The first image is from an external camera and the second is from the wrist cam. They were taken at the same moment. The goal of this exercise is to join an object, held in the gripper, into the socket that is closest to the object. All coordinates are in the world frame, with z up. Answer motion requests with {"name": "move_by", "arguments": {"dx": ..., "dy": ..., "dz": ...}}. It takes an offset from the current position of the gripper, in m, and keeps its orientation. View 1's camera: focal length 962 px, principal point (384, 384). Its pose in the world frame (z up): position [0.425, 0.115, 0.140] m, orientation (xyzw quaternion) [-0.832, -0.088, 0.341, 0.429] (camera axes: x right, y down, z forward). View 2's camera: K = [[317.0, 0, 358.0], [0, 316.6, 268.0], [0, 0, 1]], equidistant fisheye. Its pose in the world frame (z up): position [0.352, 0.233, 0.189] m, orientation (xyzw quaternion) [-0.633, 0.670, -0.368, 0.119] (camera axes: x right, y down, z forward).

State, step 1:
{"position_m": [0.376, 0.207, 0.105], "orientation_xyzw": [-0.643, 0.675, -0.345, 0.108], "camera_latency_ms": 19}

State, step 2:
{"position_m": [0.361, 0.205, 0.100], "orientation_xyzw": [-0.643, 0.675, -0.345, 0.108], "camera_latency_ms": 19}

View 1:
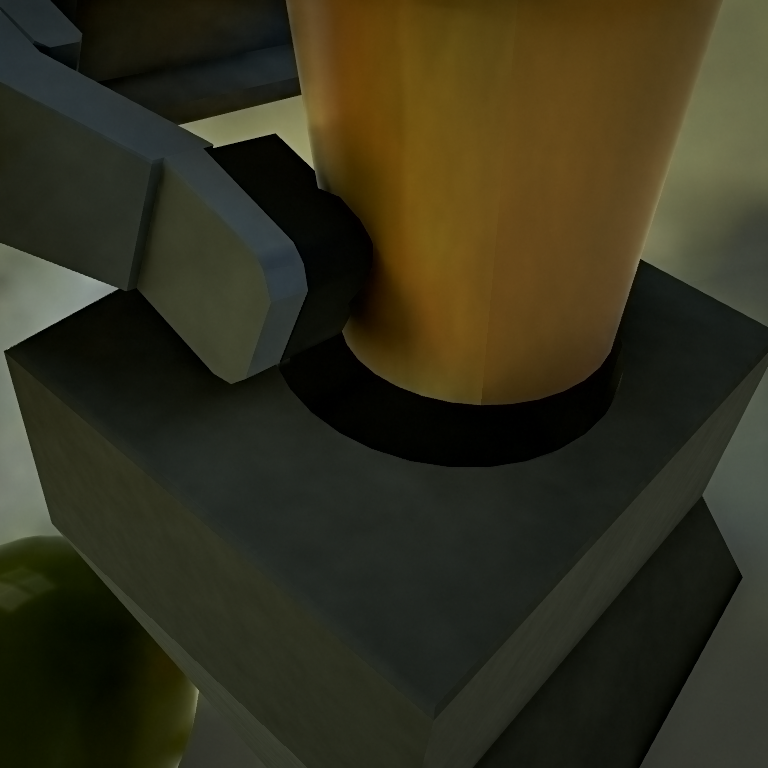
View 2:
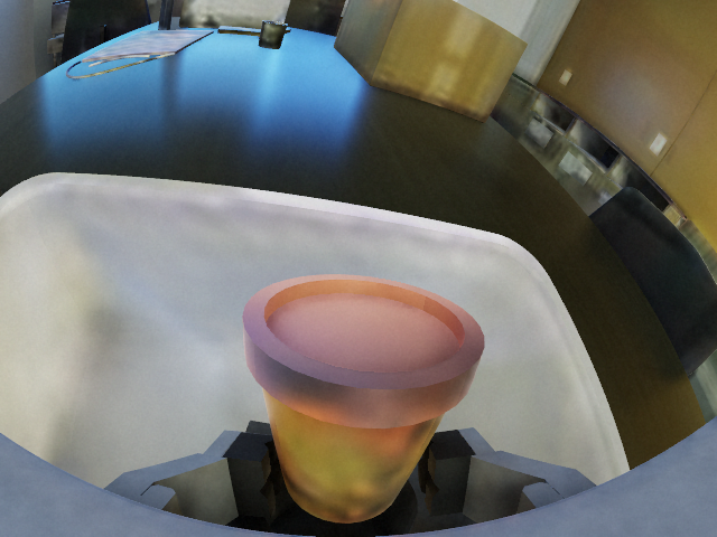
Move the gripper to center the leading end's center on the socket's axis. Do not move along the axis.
{"name": "move_by", "arguments": {"dx": -0.003, "dy": 0.002, "dz": 0.002}}
